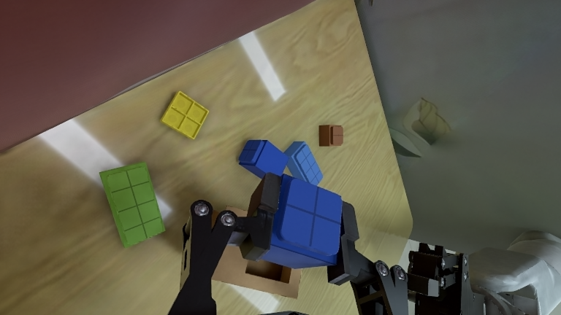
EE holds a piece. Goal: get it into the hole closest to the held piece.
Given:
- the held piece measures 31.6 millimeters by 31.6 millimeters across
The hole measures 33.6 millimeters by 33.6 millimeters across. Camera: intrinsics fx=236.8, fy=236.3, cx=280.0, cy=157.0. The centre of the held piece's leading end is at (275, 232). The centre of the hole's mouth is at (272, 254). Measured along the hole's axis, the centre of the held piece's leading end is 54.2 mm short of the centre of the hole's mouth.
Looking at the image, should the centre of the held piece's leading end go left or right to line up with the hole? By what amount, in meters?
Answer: 0.0104 m right
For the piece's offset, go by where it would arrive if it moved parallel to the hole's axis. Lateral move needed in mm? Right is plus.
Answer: 10.4 mm
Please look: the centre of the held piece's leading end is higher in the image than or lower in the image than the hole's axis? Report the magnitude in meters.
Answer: 0.0102 m higher
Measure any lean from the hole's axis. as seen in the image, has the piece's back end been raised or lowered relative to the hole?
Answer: it's been raised.
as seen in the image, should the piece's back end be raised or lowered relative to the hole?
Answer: it should be lowered.
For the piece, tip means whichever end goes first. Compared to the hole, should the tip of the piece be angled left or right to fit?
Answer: Right.
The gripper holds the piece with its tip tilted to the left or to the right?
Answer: The tip is tilted to the left.
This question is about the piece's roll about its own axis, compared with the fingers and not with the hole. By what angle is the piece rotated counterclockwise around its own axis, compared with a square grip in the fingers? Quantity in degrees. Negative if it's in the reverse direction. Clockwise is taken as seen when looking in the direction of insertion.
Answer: 0
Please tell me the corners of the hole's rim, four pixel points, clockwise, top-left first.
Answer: (256, 226), (297, 237), (288, 283), (244, 273)
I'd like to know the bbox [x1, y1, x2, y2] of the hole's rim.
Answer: [244, 226, 297, 283]
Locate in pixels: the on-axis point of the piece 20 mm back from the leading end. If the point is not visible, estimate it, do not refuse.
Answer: (290, 225)
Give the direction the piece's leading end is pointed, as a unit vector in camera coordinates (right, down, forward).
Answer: [-0.39, 0.43, 0.82]
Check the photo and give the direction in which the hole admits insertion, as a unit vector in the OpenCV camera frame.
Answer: [-0.25, 0.39, 0.89]
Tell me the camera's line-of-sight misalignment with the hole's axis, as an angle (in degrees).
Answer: 13
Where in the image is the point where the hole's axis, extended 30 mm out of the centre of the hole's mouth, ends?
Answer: (282, 253)
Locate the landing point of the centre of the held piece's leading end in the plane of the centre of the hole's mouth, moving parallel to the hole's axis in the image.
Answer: (259, 239)
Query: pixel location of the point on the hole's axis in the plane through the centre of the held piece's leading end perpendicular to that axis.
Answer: (293, 251)
